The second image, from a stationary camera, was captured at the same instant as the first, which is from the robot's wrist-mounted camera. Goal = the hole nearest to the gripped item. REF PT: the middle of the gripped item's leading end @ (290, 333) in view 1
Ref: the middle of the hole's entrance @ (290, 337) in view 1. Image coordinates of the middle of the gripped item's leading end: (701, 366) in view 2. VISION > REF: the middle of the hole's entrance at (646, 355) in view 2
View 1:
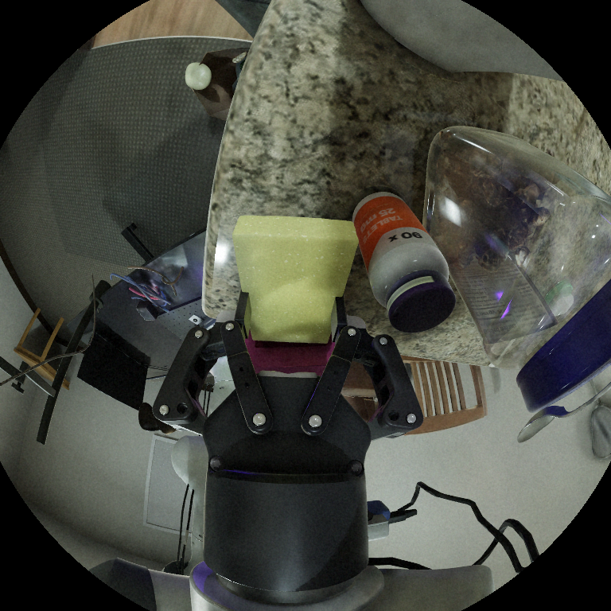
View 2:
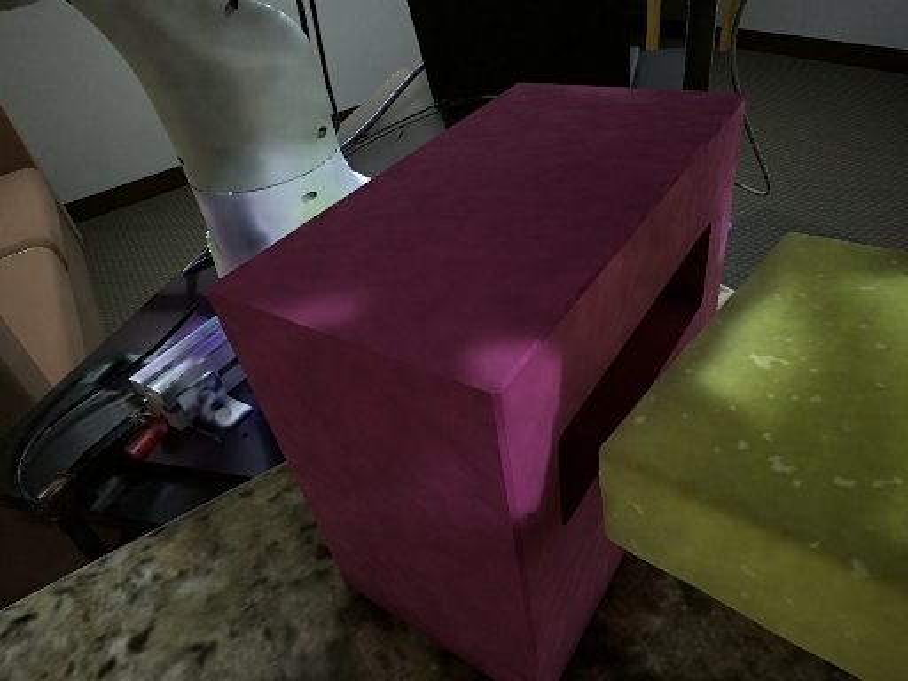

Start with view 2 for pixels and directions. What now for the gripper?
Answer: Tilt the gripped item's back end 2.6° toward the top of the picture and 7.6° away from the viewer, pivoting on its leading end. Move the gripped item 0.001 m toward the bottom of the picture and 0.002 m away from the viewer. Then guide it straight in.
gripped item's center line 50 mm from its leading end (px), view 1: (291, 298)
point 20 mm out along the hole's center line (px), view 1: (288, 325)
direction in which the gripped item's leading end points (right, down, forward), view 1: [-0.08, 0.61, 0.79]
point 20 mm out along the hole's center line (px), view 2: (762, 388)
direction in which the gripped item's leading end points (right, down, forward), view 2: [-0.72, -0.29, 0.63]
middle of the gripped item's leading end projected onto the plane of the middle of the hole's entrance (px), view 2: (645, 350)
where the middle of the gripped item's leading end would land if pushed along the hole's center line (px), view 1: (291, 339)
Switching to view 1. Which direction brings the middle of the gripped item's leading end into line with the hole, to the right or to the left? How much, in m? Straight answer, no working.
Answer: 0.000 m
